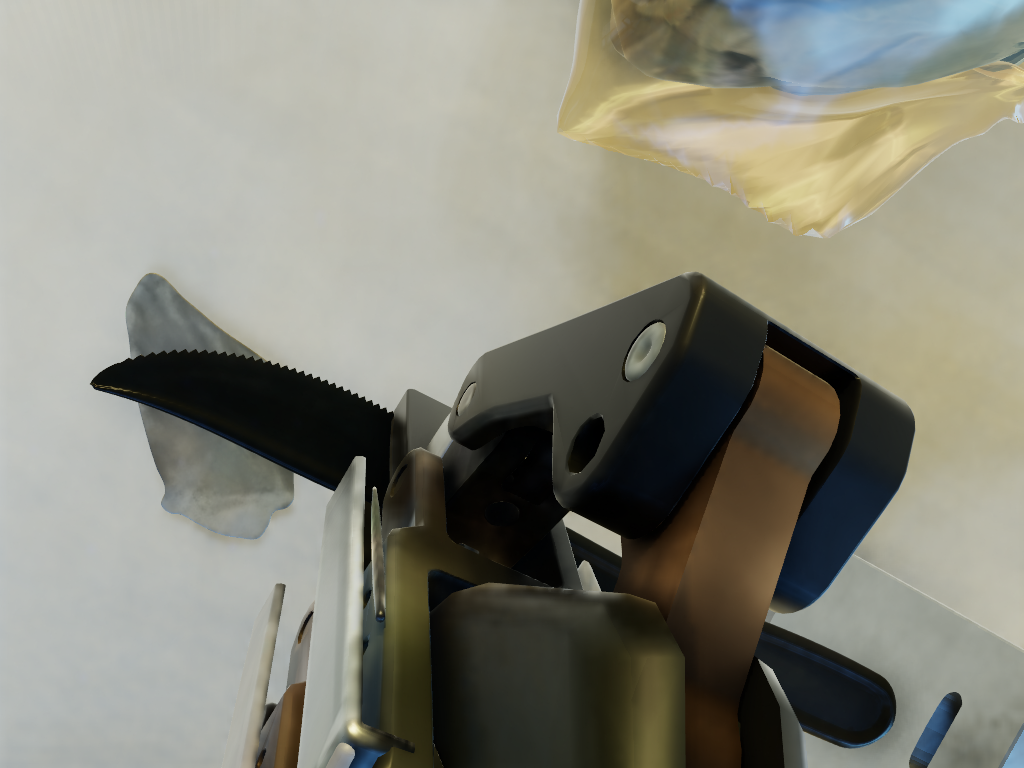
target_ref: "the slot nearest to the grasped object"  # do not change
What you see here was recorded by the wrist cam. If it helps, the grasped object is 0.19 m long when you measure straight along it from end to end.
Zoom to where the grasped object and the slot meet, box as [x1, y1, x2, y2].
[780, 528, 1020, 768]
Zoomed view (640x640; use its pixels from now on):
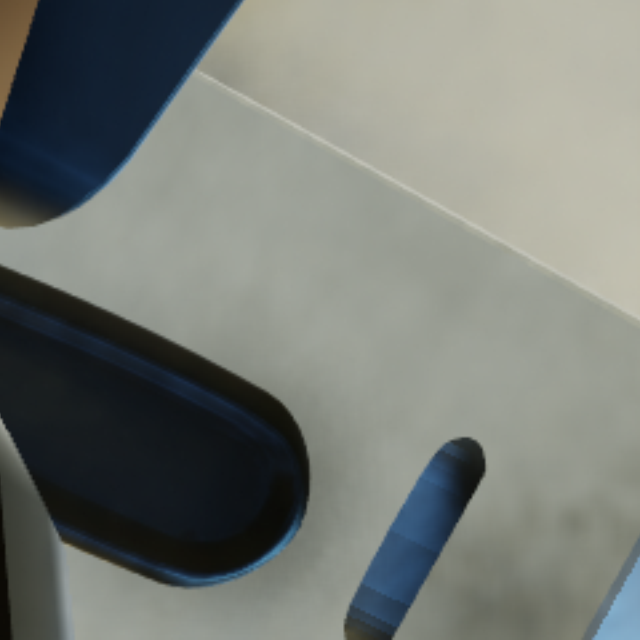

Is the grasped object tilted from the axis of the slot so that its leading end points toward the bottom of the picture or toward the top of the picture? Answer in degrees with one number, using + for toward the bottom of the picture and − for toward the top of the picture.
1

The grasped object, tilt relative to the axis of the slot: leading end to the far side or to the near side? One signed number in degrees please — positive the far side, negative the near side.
-1

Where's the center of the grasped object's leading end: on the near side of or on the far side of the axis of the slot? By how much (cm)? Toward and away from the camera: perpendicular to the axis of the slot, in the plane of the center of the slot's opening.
0.49 cm to the far side
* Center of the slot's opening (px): [411, 546]
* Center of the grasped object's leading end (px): [290, 523]
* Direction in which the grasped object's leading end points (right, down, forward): [0.85, 0.46, 0.25]
